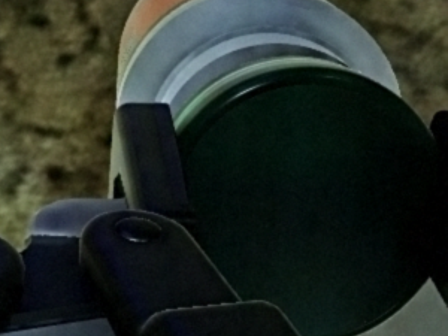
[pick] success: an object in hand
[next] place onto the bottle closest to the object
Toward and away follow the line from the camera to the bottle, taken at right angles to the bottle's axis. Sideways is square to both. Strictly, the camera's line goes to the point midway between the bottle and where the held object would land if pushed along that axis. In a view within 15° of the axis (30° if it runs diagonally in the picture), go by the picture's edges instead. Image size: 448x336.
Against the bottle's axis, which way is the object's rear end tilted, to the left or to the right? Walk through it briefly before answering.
Leading end at (284, 189)
10 mm back along its center line: (299, 206)
If it were straight, that would be at (294, 208)
The difference has a component of 5.4 px to the right
At about 7.41 px/mm, that's 5.4 / 7.41 = 0.7 mm
Its rear end leans asin(0.7 / 10) = 4° that way, so its leading end points to the left
Answer: Right

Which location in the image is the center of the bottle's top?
(272, 158)

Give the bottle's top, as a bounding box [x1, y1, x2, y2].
[154, 43, 393, 268]

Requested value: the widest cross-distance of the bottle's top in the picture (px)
240

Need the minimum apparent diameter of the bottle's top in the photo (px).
223

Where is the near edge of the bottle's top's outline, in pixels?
(220, 55)

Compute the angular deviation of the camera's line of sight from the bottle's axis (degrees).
16

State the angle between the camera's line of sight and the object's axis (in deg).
17

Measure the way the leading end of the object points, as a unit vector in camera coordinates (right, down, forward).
[0.07, -0.19, 0.98]

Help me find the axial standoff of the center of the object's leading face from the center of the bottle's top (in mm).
17.8

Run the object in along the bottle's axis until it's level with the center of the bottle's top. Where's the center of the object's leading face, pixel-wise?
(270, 159)
